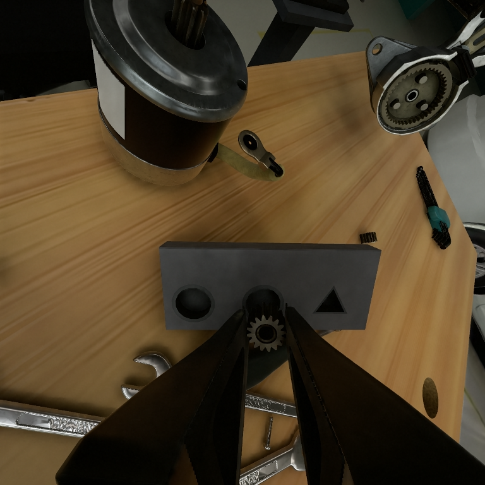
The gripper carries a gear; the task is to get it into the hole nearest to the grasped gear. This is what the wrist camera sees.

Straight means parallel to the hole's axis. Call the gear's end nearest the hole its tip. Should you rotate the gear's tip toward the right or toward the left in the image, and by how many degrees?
Toward the left, 7°

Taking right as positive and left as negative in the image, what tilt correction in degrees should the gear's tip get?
-7°

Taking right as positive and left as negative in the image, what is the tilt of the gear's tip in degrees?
7°

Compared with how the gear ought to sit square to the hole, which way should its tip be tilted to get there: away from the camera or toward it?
Toward it

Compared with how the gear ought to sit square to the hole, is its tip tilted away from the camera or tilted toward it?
Away from the camera

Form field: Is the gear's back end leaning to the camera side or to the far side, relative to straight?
The back end leans 6° to the camera side.
